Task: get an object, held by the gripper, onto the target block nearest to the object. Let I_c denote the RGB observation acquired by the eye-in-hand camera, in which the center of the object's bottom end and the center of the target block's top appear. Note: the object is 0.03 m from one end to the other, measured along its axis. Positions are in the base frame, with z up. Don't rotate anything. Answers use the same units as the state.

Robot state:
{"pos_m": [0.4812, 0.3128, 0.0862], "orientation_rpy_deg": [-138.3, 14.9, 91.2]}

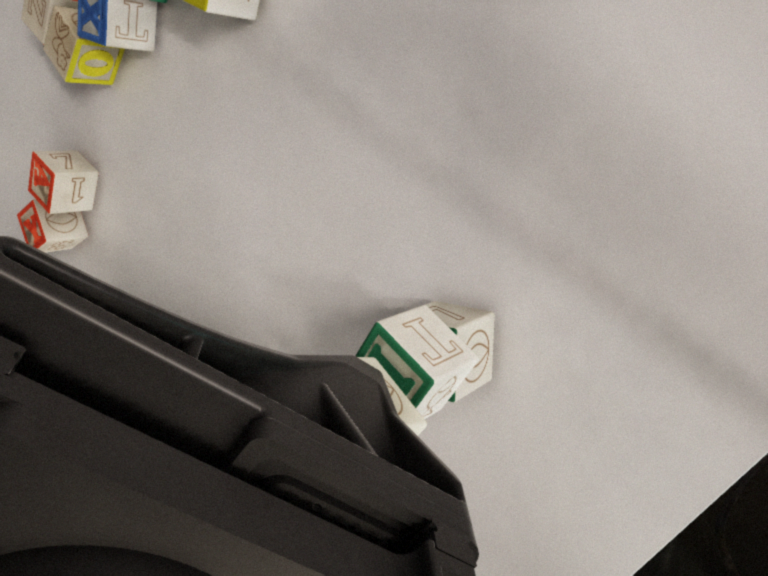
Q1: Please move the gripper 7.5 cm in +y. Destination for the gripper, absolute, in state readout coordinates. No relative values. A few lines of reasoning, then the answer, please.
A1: Now at [0.4812, 0.3128, 0.0862]
Move by [0.0000, 0.0750, 0.0000]
x: 0.4812 + 0.0000 = 0.4812
y: 0.3128 + 0.0750 = 0.3878
z: 0.0862 + 0.0000 = 0.0862
Final answer: [0.4812, 0.3878, 0.0862]
